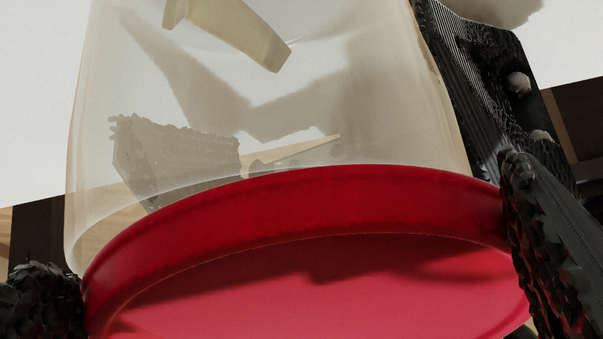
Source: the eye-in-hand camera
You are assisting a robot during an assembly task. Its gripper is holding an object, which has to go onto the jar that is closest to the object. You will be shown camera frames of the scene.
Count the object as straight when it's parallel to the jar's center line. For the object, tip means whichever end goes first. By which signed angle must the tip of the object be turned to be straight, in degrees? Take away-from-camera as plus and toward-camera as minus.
-10°
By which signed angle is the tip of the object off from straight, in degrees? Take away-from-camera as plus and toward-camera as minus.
+10°
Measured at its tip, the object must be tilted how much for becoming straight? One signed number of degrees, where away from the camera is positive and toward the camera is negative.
-10°
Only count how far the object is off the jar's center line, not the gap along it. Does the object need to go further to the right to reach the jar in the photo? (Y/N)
N
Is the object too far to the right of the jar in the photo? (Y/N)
Y
